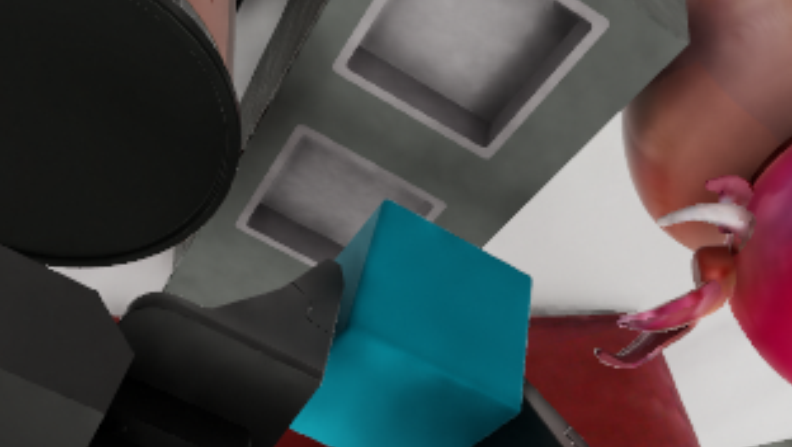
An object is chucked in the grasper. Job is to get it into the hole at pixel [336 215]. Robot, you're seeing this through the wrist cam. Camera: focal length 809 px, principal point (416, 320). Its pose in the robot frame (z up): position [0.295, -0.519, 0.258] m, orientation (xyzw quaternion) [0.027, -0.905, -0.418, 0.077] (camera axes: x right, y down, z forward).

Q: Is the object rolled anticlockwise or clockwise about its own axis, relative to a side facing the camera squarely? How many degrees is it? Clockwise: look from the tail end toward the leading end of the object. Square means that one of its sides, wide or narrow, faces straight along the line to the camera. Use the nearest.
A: clockwise, 21°
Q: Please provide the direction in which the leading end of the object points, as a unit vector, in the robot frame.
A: [-0.30, 0.00, -0.95]
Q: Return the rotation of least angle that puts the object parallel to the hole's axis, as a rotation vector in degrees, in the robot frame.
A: [0, 0, 0]
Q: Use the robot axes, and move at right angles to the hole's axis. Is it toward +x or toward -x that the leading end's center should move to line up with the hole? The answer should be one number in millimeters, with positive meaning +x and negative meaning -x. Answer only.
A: 27.8
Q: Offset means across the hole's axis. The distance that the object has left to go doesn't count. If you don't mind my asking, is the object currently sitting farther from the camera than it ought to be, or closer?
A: closer
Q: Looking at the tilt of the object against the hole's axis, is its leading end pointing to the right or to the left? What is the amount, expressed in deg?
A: 0°
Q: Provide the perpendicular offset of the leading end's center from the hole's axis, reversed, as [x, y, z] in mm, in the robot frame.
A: [27.8, 18.2, -8.6]
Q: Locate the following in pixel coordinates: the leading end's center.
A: (415, 284)
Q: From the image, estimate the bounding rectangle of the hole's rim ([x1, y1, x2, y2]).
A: [244, 128, 434, 289]
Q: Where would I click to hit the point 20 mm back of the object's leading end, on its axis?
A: (400, 344)
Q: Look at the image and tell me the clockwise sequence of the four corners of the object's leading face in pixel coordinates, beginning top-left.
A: (389, 188), (534, 276), (437, 362), (307, 292)
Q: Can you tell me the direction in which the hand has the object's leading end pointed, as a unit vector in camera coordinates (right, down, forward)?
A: [0.18, -0.73, 0.66]
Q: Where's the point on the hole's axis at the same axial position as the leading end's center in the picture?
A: (301, 308)
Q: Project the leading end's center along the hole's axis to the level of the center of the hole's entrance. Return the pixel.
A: (440, 188)
